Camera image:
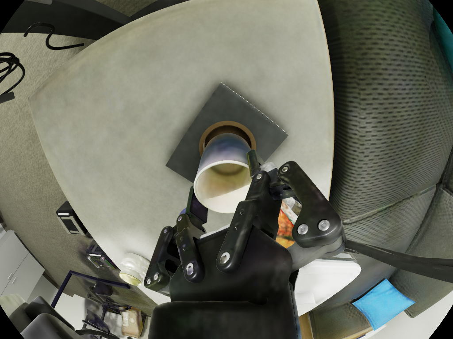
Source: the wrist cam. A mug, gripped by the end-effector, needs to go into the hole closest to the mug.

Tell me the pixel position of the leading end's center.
(227, 153)

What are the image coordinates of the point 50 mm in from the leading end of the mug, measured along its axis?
(228, 179)

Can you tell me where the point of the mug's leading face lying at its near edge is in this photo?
(228, 132)

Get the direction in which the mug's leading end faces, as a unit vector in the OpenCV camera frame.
[0.00, -0.57, 0.82]

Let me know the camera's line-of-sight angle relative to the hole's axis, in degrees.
21°

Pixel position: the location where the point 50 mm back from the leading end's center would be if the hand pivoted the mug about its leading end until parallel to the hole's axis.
(227, 173)

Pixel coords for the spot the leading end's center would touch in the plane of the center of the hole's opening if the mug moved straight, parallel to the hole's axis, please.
(227, 149)

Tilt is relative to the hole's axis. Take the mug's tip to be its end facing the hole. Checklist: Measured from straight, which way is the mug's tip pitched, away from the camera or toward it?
The tip is pitched 7° toward the camera.

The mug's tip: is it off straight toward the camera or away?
Toward, by 7°.
